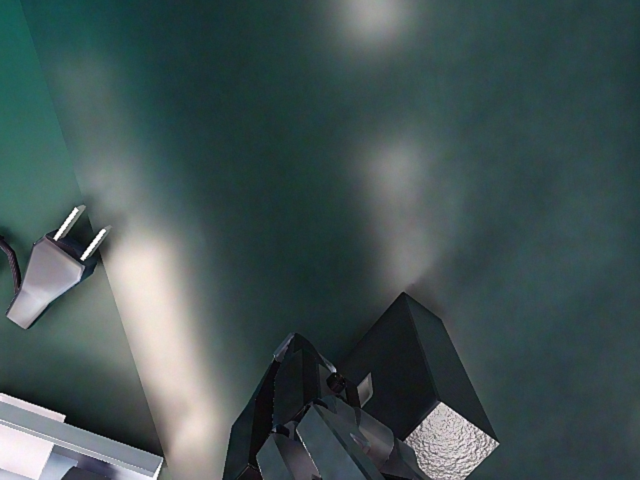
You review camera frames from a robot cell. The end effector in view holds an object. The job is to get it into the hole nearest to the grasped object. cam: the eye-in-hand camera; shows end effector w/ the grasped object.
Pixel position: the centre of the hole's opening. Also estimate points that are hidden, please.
[355, 401]
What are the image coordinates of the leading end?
[326, 379]
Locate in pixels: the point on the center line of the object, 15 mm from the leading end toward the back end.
[293, 352]
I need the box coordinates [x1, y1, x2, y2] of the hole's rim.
[342, 377, 369, 426]
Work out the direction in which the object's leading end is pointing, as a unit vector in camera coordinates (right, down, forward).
[0.76, 0.64, 0.10]
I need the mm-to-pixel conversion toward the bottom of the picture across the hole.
2.9
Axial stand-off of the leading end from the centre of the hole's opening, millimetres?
13.7 mm
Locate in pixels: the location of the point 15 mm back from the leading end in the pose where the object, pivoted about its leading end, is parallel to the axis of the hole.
[291, 355]
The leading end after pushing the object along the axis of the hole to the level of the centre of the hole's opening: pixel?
[357, 401]
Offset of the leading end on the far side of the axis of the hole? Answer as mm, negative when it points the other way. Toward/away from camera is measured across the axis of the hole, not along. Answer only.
-1.7
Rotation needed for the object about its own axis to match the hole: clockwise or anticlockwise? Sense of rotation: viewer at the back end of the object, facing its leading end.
clockwise
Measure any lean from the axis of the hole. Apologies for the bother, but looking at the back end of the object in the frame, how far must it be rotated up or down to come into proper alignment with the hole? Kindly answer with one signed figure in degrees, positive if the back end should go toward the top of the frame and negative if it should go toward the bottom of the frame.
-4°
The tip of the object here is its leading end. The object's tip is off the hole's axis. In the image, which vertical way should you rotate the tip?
Up
